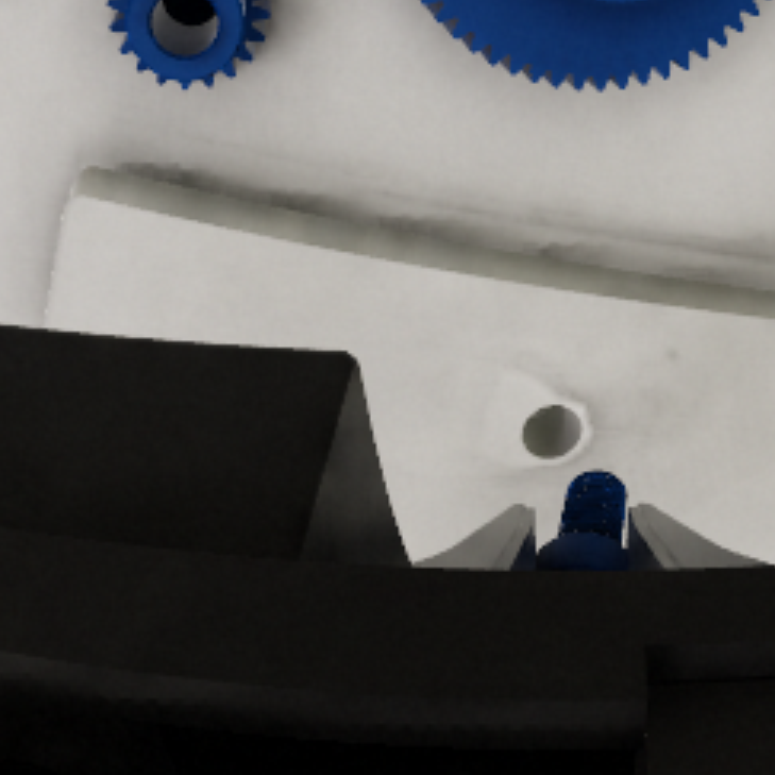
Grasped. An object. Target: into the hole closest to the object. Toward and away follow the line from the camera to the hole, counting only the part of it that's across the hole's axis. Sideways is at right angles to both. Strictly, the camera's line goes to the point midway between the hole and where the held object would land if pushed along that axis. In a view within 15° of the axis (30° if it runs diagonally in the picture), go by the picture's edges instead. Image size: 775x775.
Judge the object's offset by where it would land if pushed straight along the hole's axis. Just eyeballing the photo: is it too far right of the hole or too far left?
It's too far right.

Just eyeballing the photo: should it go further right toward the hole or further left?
It should go further left.

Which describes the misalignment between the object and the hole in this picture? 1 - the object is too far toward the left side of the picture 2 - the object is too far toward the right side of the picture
2

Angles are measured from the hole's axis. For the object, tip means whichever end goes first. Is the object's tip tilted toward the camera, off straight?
No.

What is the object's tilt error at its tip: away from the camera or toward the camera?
The tip is off by 8° away from the camera.

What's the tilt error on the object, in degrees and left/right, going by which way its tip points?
17° right

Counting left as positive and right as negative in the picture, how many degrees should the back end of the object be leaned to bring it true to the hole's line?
-17°

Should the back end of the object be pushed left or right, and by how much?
Right, 17°
